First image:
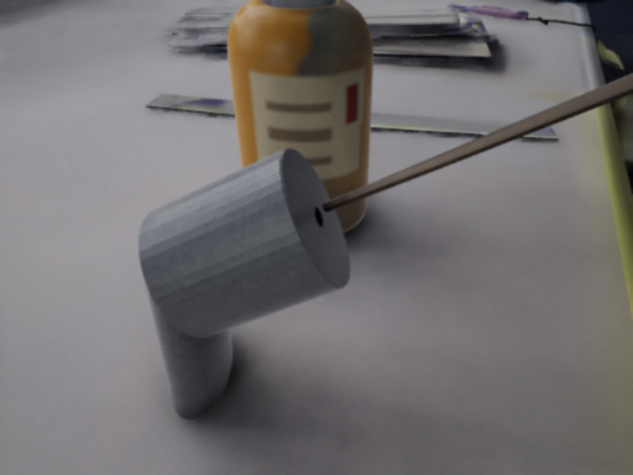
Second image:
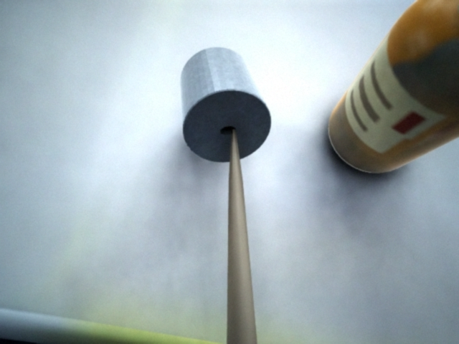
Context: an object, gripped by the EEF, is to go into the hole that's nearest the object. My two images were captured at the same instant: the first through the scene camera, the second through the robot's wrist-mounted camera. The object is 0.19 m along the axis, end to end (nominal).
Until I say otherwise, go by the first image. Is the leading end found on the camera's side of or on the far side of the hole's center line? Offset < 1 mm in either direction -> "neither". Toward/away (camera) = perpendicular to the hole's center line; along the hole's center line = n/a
far side
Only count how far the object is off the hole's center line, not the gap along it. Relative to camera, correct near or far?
Near
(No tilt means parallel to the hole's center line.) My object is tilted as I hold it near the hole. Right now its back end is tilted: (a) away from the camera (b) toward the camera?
b
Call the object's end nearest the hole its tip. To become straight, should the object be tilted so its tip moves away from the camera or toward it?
It should be tilted so its tip moves toward the camera.
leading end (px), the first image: (324, 208)
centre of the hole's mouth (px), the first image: (318, 216)
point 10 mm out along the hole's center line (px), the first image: (349, 204)
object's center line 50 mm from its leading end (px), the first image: (490, 140)
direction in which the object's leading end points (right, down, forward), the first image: [-0.84, 0.32, 0.44]
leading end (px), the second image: (233, 131)
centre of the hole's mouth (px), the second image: (228, 130)
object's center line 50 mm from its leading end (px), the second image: (237, 213)
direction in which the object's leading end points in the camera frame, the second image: [-0.01, -0.68, 0.73]
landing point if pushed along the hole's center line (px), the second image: (233, 128)
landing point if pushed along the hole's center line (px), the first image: (318, 210)
